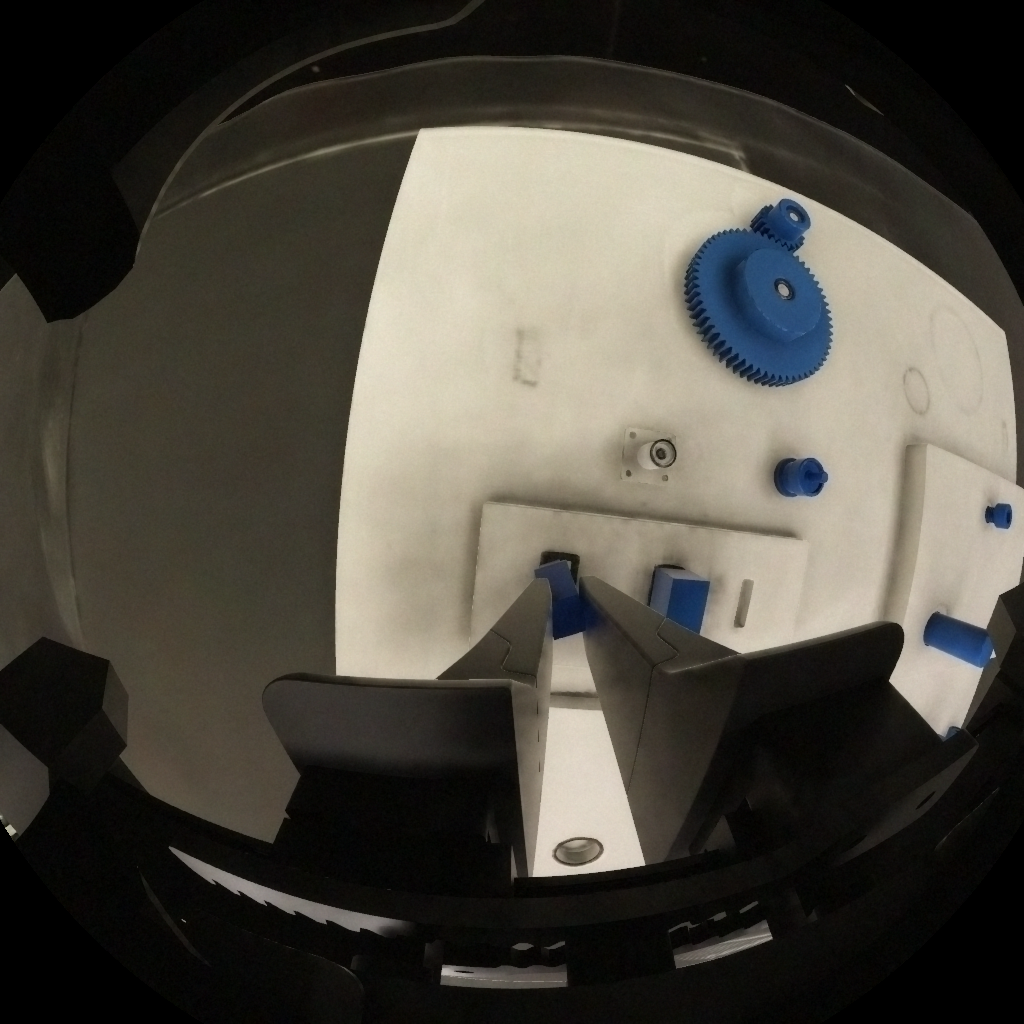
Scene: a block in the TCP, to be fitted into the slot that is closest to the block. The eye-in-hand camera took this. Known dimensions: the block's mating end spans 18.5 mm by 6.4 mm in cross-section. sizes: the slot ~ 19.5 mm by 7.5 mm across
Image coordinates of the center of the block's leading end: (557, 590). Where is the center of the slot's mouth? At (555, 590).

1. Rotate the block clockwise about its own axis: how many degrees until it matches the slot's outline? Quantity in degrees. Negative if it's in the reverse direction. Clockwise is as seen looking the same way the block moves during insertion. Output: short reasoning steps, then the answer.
Across its leading end, its midline runs from (547, 593) to (567, 587)
Matched to the slot, that would run from (547, 589) to (568, 591)
So it's rolled about 24° anticlockwise
Final answer: 24
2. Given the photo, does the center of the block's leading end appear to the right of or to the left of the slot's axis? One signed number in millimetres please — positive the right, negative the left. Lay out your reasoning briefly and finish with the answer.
Leading end at (557, 590), slot at (555, 590)
Gap along the axis ≈ 0.3 mm
Pushed straight in, it lands at (557, 590)
Its miss has a component of 2.1 px to the right
Scale that way ≈ 3.26 px/mm
Offset = 2.1 / 3.26 = 0.6 mm
Final answer: 0.6
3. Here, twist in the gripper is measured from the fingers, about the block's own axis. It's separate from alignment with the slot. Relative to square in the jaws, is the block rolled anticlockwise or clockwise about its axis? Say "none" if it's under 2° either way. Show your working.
Across its leading end, its midline runs from (547, 593) to (567, 587)
Square in the fingers, that would run from (547, 591) to (568, 590)
So it's rolled about 14° anticlockwise
Final answer: Anticlockwise
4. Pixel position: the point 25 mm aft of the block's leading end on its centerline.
(565, 615)
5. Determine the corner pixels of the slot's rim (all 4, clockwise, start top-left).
(547, 558), (572, 561), (563, 621), (539, 619)
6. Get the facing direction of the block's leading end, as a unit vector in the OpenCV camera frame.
[0.03, -0.06, 1.00]
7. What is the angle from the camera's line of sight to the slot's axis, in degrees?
15°
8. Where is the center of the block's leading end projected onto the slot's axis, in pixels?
(555, 591)
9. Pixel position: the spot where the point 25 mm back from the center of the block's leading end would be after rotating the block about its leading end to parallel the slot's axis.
(565, 616)
